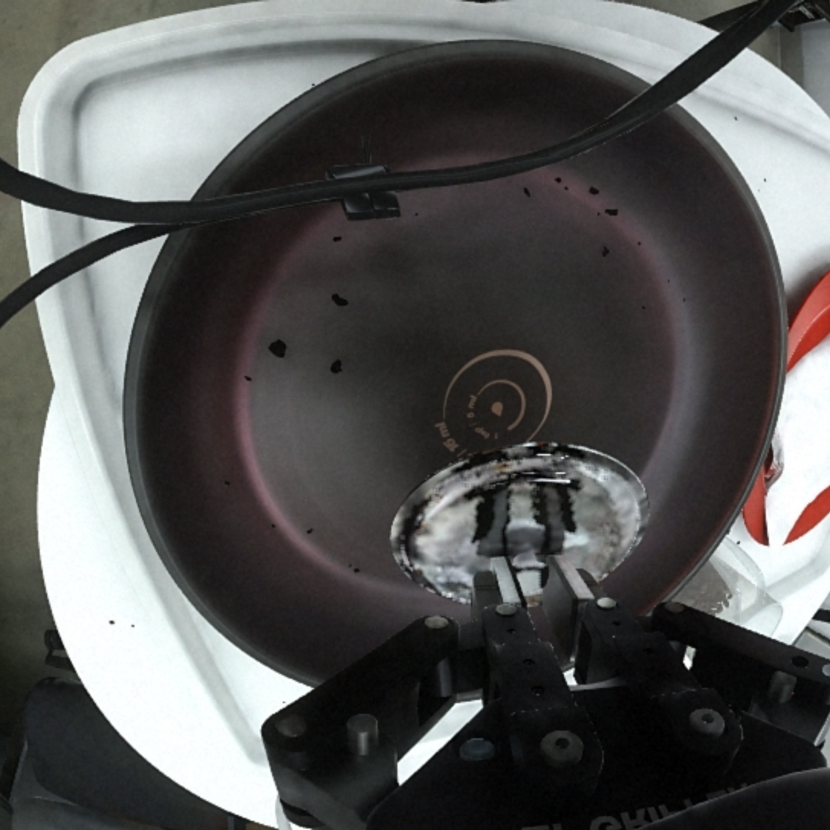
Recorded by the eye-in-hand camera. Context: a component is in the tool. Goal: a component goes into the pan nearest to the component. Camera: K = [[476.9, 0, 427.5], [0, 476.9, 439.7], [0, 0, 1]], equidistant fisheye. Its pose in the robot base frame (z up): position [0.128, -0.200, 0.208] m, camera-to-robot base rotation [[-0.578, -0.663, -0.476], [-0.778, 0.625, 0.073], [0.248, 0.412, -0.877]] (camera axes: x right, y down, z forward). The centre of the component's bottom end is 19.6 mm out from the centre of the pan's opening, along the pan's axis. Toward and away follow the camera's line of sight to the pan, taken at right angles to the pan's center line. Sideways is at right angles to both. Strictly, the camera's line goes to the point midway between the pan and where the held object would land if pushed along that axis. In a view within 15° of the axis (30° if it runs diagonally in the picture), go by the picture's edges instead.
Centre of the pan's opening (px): (544,461)
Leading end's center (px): (522,539)
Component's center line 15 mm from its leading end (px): (526,573)
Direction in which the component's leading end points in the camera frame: [0.01, -0.66, 0.75]
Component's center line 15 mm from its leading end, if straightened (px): (539,564)
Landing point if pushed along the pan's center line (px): (502,511)
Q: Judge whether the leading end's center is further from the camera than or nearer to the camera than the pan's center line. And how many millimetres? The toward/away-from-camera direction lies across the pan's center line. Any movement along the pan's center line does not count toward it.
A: Further, 5.8 mm
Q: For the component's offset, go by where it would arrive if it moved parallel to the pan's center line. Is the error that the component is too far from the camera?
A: Yes
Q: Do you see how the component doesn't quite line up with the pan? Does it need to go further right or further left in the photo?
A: It needs to go further right.
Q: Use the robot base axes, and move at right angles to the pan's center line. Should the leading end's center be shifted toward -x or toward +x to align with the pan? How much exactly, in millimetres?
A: +x, 6.7 mm
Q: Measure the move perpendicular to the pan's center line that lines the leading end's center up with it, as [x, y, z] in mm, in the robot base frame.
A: [6.7, -25.4, 0.0]
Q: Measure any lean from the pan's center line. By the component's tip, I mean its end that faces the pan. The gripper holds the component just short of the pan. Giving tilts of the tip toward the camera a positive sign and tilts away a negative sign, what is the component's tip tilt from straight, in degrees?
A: +4°
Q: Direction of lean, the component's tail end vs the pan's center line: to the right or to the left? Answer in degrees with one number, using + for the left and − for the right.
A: 22
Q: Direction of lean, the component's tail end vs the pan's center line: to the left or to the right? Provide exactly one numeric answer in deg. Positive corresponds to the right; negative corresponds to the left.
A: -22
